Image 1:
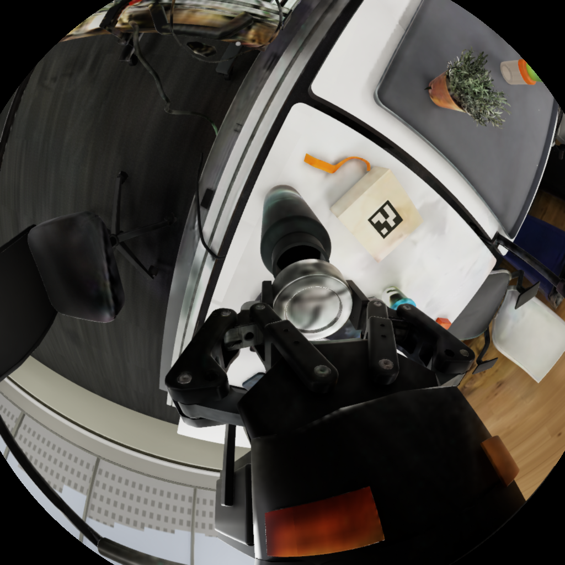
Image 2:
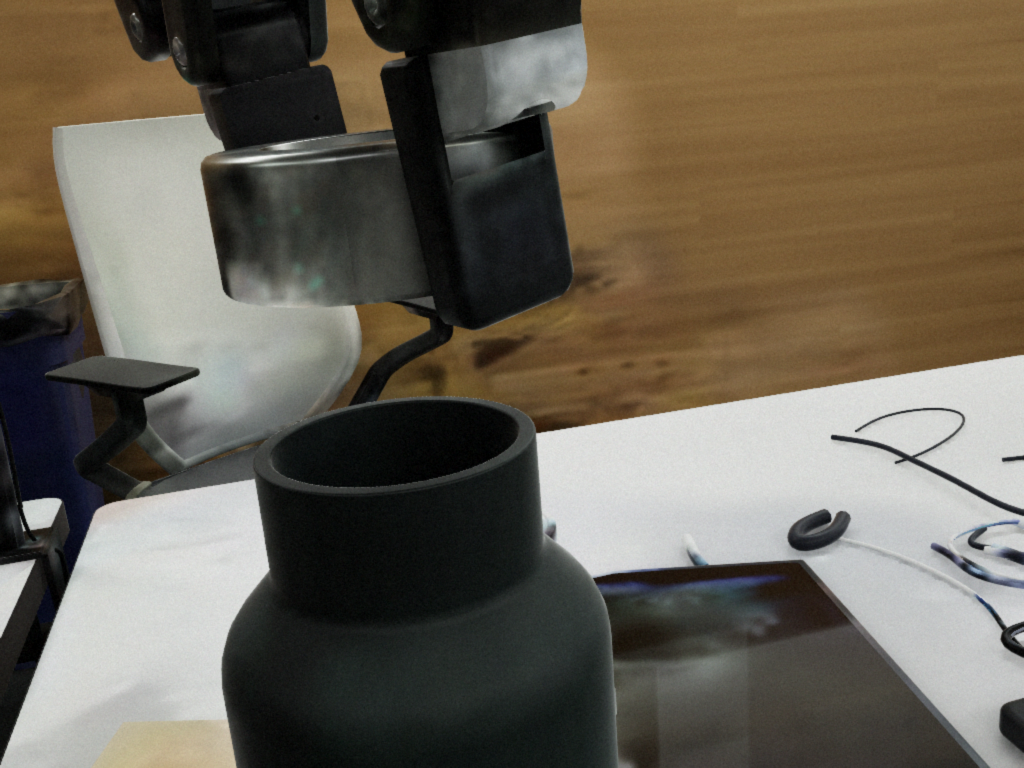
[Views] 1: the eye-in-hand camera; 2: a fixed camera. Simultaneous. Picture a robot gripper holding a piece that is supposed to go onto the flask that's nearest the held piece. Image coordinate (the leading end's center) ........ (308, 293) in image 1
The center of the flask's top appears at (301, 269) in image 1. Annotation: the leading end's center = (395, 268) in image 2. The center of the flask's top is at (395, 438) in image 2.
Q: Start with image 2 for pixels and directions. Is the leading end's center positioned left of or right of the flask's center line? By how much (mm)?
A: 3.3 mm right
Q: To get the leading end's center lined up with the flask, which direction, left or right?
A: left
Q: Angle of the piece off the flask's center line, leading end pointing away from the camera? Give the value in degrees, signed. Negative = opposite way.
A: 0
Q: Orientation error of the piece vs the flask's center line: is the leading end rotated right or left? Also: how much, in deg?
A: 2° right
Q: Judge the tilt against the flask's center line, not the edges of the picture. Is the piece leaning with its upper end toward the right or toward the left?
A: Its upper end is leaning toward the left.
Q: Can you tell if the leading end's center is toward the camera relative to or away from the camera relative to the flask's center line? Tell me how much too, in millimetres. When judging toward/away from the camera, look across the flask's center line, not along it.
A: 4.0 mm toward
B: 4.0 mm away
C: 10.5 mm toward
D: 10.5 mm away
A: B
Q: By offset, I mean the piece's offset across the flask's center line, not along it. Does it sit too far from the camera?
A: Yes.
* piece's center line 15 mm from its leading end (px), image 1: (312, 305)
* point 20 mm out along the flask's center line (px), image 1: (305, 281)
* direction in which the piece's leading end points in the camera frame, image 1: [-0.07, -0.51, 0.86]
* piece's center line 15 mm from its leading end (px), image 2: (383, 178)
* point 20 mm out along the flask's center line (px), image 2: (382, 325)
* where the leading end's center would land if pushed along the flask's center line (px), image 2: (413, 428)
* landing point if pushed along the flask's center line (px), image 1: (303, 274)
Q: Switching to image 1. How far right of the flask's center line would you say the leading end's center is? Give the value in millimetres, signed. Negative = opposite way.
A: +0.3
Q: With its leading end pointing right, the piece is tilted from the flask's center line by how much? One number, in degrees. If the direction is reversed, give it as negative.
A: -1
